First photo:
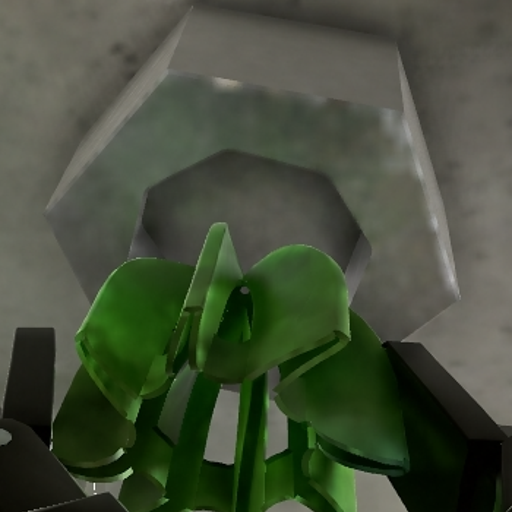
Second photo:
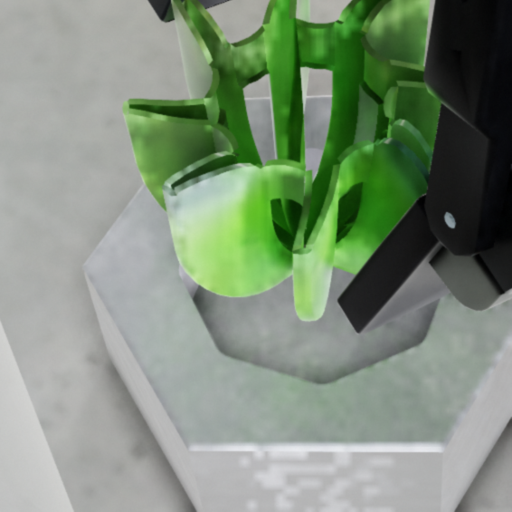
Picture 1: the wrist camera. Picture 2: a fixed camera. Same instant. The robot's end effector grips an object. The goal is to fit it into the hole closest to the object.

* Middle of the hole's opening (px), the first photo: [245, 257]
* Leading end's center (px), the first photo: [244, 290]
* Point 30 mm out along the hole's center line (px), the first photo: [230, 345]
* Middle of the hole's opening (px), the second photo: [315, 261]
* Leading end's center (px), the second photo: [305, 248]
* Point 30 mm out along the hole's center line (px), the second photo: [308, 175]
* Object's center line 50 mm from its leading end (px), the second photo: [299, 83]
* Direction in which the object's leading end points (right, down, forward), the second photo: [0.14, 0.54, 0.83]
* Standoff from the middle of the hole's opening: 8.6 mm
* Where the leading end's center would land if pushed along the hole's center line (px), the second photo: [307, 271]
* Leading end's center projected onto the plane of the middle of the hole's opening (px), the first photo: [248, 267]
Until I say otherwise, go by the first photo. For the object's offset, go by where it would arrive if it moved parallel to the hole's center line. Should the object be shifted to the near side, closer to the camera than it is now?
Yes
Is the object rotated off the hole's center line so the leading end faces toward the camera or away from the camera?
Away
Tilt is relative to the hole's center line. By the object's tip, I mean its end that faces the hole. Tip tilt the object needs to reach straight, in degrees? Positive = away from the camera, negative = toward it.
-2°
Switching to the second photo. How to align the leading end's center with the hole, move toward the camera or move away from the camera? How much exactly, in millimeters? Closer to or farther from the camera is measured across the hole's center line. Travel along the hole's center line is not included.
Away, 2.0 mm
